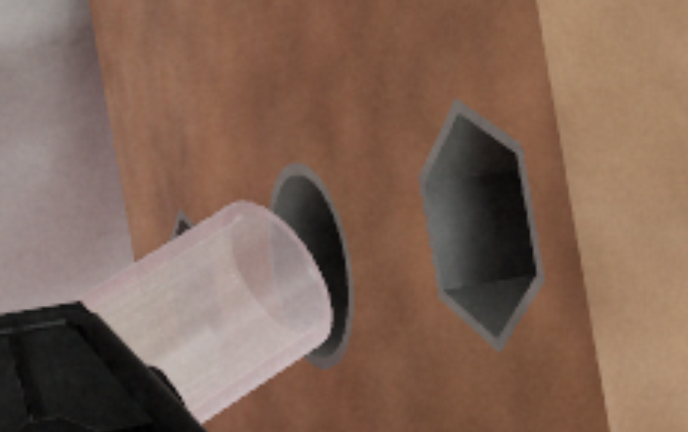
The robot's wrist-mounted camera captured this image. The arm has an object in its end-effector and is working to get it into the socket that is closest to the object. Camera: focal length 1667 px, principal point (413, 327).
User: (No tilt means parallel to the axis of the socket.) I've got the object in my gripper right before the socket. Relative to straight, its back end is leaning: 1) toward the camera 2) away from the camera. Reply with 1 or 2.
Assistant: 1

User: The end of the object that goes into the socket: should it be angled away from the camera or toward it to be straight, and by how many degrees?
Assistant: Toward the camera, 8°

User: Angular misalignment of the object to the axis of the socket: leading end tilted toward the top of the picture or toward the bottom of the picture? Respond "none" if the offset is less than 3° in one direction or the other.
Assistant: Up
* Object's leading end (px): (276, 274)
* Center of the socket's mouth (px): (308, 266)
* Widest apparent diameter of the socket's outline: 185 px
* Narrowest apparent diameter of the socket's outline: 71 px
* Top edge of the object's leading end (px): (238, 200)
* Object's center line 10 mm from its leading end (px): (192, 327)
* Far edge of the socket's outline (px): (274, 272)
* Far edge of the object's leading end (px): (239, 283)
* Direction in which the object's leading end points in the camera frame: [0.71, -0.49, 0.51]
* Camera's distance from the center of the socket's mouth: 15.5 cm
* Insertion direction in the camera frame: [0.89, -0.16, 0.44]
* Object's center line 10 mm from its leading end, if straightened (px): (173, 290)
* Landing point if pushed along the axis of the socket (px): (307, 269)
